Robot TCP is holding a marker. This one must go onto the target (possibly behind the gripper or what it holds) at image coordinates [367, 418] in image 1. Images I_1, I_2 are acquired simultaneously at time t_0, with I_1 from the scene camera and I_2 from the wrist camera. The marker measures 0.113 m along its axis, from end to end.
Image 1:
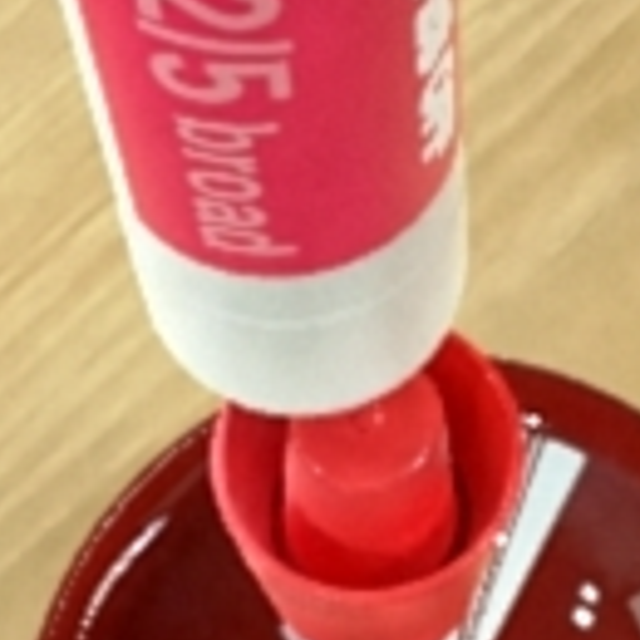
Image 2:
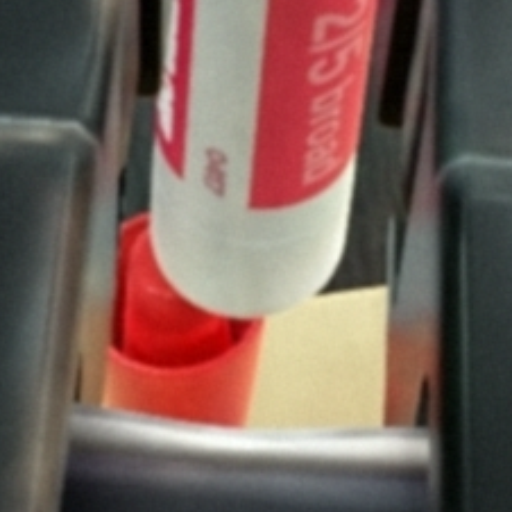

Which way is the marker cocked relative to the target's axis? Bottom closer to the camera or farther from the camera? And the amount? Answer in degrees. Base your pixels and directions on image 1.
3° closer
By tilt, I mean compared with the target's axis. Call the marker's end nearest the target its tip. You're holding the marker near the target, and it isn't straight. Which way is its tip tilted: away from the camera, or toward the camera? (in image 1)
toward
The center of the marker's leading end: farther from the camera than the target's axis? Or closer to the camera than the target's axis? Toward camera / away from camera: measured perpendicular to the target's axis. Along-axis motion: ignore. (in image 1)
Farther
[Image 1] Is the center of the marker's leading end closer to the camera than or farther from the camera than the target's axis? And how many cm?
0.69 cm farther
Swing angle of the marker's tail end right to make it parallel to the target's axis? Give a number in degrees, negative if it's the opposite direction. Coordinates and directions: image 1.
1
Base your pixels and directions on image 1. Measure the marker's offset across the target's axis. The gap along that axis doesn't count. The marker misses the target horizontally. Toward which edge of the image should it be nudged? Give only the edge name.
right
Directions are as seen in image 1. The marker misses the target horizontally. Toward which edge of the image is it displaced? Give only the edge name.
left
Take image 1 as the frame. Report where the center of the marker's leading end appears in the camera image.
[305, 272]
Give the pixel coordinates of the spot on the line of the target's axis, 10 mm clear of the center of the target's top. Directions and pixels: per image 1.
[363, 356]
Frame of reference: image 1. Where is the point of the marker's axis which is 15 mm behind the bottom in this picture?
[285, 141]
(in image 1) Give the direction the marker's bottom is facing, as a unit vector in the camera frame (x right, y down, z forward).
[0.04, 0.48, 0.88]
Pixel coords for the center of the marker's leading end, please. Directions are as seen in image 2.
[246, 237]
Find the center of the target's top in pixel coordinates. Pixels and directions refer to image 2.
[173, 256]
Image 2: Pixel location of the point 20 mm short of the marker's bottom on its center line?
[259, 107]
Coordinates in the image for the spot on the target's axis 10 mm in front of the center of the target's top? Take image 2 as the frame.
[171, 195]
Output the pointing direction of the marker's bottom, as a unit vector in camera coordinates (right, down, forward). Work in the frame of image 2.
[-0.10, 0.71, 0.69]
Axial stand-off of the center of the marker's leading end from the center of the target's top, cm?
0.62 cm
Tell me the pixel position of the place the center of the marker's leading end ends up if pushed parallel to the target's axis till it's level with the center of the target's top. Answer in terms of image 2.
[246, 275]
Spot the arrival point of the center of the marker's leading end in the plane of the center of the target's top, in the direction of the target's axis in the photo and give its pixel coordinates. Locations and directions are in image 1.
[310, 313]
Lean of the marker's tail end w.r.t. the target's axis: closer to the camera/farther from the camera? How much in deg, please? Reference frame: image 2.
1° closer
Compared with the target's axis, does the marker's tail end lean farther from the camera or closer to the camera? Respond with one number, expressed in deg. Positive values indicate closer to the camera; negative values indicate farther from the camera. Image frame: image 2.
1
